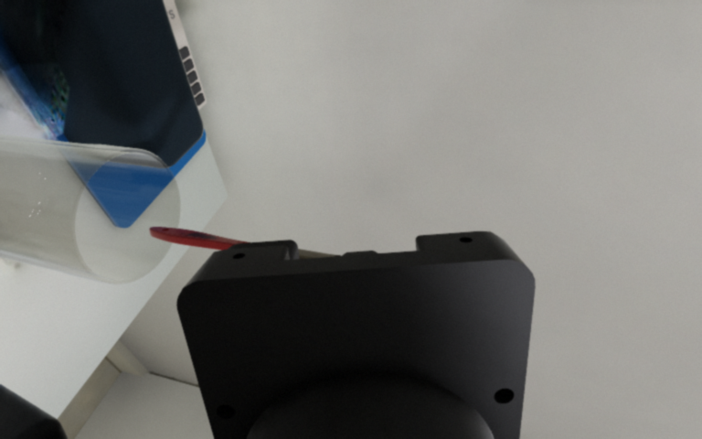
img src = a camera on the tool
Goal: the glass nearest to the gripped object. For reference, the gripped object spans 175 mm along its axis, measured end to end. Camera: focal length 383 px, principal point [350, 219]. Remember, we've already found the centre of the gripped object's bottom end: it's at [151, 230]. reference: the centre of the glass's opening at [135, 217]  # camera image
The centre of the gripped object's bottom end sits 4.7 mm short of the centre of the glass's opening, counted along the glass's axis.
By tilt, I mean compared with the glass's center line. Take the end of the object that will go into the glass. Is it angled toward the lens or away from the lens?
Away from the lens

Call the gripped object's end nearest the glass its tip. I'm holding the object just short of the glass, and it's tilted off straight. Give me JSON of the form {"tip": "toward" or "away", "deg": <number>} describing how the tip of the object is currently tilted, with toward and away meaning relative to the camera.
{"tip": "away", "deg": 14.4}

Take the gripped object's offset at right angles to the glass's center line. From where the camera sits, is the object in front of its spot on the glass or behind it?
behind

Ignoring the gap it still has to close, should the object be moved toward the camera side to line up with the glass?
Yes
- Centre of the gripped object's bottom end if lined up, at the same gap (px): [142, 218]

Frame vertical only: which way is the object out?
Toward the bottom

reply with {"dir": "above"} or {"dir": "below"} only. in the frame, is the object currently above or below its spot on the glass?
{"dir": "below"}
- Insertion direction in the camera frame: [-0.96, -0.15, 0.22]
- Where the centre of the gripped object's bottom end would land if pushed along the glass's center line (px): [144, 229]
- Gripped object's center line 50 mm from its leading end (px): [207, 241]
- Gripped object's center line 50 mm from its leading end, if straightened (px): [221, 243]
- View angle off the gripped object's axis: 35.8°
